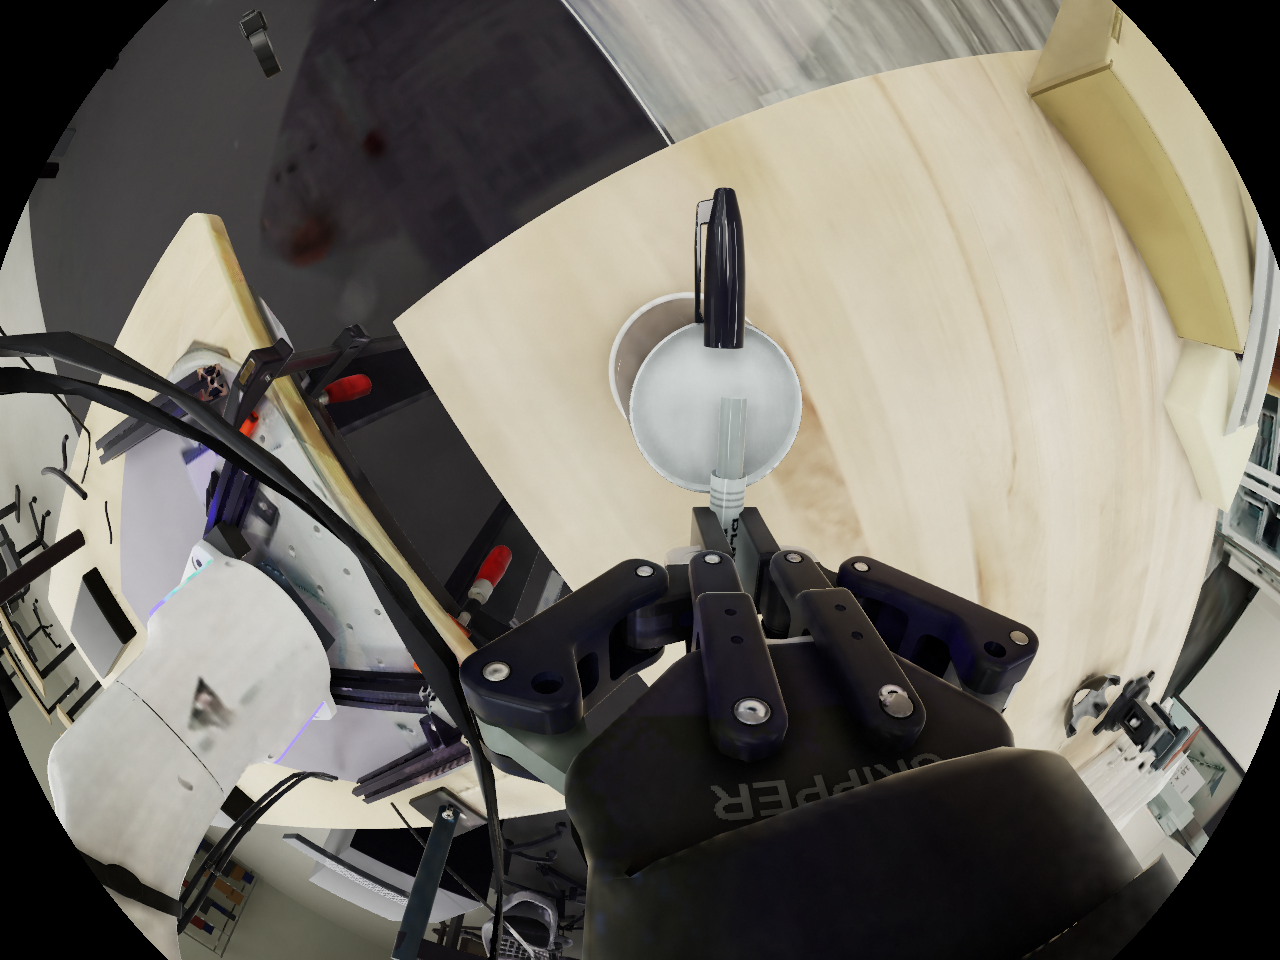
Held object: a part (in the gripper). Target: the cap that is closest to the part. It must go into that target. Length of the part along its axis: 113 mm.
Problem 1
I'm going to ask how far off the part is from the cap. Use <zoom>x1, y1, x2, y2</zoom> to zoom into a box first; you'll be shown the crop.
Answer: <zoom>650, 320, 860, 530</zoom>
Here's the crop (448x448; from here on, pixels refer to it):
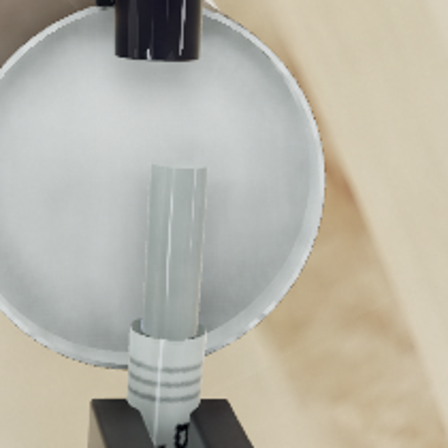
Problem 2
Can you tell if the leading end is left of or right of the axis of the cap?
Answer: right
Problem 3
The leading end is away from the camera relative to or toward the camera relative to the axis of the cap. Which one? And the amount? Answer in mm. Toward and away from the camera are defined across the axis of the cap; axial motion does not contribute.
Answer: Can't tell exactly from this view: somewhere between 2.0 mm toward and 15.0 mm away. I'd look again from closer, or from another side.
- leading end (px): (179, 163)
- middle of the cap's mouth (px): (157, 58)
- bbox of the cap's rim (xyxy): [121, 55, 191, 61]
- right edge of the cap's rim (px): (192, 59)
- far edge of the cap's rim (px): (157, 55)
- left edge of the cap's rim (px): (121, 56)
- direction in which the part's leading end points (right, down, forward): [0.01, -0.94, -0.33]
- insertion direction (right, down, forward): [0.00, -0.93, -0.36]
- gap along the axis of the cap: 16.3 mm
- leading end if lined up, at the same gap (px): (153, 165)
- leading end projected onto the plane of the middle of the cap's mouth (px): (183, 58)
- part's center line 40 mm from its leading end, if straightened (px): (164, 402)
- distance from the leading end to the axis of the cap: 4.7 mm
